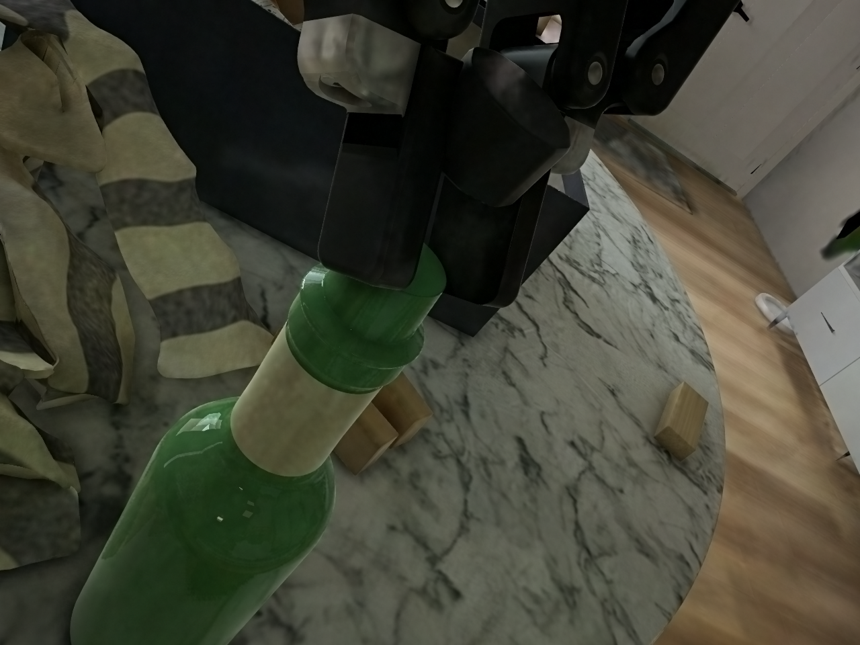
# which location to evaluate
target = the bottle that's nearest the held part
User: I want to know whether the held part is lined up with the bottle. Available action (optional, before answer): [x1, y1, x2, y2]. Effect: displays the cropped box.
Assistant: [190, 20, 520, 350]
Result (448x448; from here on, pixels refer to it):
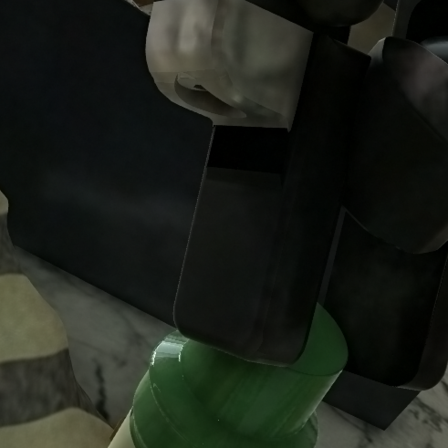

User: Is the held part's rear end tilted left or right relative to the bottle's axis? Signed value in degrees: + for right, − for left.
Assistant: 8

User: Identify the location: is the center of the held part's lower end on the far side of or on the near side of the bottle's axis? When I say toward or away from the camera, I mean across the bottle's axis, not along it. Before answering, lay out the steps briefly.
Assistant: Bottom at (374, 187), bottle at (288, 323)
Gap along the axis ≈ 22.2 mm
Pushed straight on, it lands at (289, 309)
Its miss has a component of 12.2 px to the far side
Scale that way ≈ 3.65 px/mm
Offset = 12.2 / 3.65 = 3.3 mm
Final answer: far side

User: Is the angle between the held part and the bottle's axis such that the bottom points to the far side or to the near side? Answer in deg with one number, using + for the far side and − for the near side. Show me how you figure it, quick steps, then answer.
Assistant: If it were straight, the held part would be seen about 68° from end-on
It's seen about 66° from end-on
Its rear end leans 68 - 66 = 2° to the near side, so its bottom points to the far side
Final answer: 2

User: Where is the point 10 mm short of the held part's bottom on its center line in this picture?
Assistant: (426, 132)

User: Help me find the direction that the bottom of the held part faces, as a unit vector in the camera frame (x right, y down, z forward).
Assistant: [-0.61, 0.54, 0.59]

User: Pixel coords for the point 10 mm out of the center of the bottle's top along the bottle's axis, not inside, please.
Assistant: (324, 270)

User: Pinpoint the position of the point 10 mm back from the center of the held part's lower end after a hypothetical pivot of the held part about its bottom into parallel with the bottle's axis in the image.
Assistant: (418, 123)

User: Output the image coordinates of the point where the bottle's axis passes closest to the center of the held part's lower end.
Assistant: (374, 199)

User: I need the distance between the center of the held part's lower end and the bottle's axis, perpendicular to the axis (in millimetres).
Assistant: 3.4 mm
